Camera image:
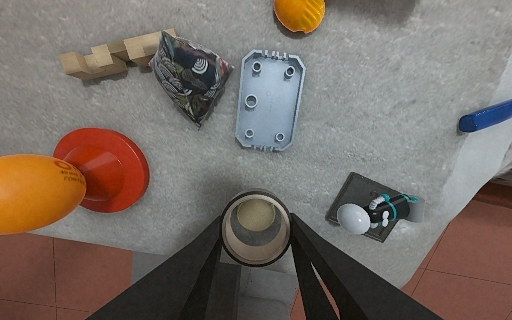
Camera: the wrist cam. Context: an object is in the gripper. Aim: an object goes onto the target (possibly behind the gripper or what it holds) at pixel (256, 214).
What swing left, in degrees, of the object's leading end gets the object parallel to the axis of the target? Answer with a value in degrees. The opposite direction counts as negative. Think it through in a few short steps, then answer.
Leading end at x=255, y=219
10 mm back along its center line: x=255, y=224
If it were straight, that would be at x=256, y=228
The difference has a component of 0.1 px left
At about 1.43 px/mm, that's 0.1 / 1.43 = 0.1 mm
Its tail end leans asin(0.1 / 10) = 1° that way, so its leading end points right
Answer: 1
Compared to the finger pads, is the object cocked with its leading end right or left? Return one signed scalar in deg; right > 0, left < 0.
0
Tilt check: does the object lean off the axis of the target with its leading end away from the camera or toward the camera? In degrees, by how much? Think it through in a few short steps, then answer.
If it were straight, the object would be seen about 33° from end-on
It's seen about 19° from end-on
Its tail end leans 33 - 19 = 14° toward the camera, so its leading end points away from the camera
Answer: Away, 14°
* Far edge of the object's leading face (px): x=256, y=252
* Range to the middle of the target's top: 12.9 cm
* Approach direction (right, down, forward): [-0.02, -0.19, 0.98]
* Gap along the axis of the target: 7.6 mm
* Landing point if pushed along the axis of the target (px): x=255, y=214
